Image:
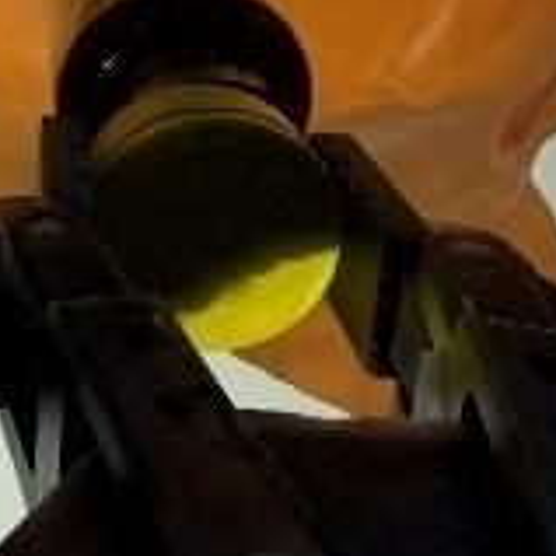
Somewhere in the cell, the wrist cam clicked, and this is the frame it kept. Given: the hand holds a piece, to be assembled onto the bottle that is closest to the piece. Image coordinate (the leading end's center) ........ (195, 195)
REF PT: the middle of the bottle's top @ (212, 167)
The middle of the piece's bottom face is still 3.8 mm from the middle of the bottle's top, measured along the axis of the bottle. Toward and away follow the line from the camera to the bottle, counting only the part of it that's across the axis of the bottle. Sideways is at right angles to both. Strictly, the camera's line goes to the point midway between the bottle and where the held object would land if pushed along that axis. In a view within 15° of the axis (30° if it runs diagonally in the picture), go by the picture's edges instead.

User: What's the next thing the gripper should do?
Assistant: Swing the piece's rear end 3 degrees away from the camera, pivoting on its leading end. Shift the piece 4.4 mm right. Then guide it straight on.
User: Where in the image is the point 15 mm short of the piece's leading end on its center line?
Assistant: (213, 244)
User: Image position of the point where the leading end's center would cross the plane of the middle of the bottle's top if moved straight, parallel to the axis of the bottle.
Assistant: (190, 183)
